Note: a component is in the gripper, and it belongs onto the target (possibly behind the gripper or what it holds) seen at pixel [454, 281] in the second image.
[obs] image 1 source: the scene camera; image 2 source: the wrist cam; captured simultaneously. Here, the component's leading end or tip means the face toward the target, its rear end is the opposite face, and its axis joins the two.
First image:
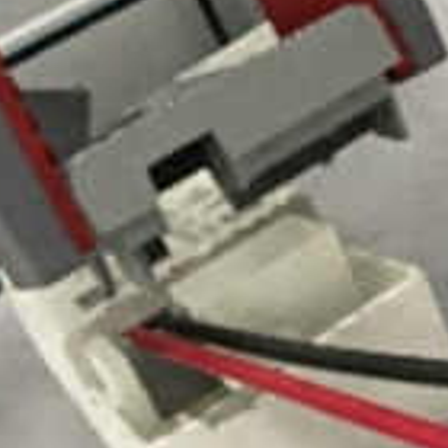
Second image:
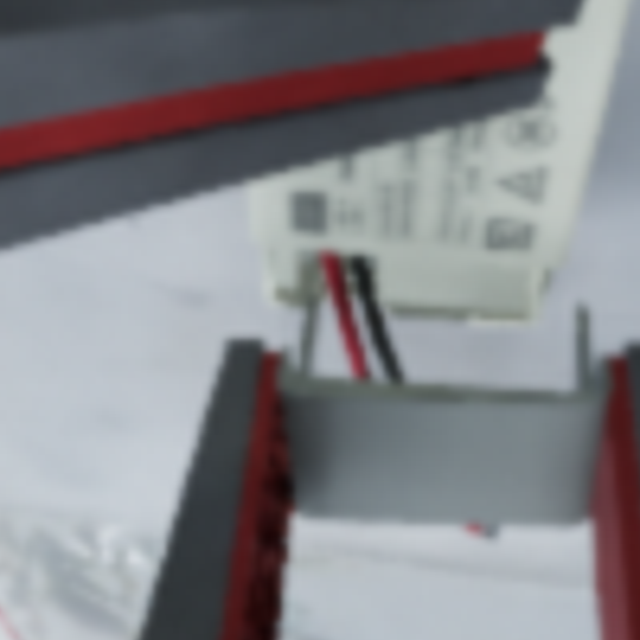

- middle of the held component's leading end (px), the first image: (256, 224)
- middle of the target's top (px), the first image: (248, 257)
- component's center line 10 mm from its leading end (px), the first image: (214, 150)
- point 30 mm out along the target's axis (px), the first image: (144, 46)
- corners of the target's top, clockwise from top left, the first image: (166, 288), (291, 212), (335, 224), (200, 308)
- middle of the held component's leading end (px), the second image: (446, 360)
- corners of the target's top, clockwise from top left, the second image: (378, 244), (538, 257), (525, 315), (374, 304)
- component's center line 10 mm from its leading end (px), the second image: (444, 417)
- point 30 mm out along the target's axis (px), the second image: (444, 488)
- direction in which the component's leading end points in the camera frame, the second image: [0.08, -0.69, 0.72]
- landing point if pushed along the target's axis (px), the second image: (447, 321)
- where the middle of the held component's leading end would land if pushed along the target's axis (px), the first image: (277, 269)
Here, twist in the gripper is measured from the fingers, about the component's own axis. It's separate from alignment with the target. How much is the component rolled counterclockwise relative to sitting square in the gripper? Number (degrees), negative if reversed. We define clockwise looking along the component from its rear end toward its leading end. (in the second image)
-0.2
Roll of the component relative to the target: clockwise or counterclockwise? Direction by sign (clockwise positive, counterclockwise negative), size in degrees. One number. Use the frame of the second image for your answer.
-4.4
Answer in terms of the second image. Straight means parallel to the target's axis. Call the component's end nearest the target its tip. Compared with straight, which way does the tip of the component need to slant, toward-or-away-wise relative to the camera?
Toward the camera
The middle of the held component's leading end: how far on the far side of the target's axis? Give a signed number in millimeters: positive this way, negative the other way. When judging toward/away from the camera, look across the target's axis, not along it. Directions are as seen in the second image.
9
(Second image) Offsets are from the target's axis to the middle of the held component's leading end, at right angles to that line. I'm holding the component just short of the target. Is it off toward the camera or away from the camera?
It's off away from the camera.
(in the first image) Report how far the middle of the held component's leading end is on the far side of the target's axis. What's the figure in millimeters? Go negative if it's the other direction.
-9
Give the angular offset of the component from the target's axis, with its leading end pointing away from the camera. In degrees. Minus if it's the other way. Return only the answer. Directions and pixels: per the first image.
-10.0
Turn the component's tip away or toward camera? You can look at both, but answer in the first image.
away
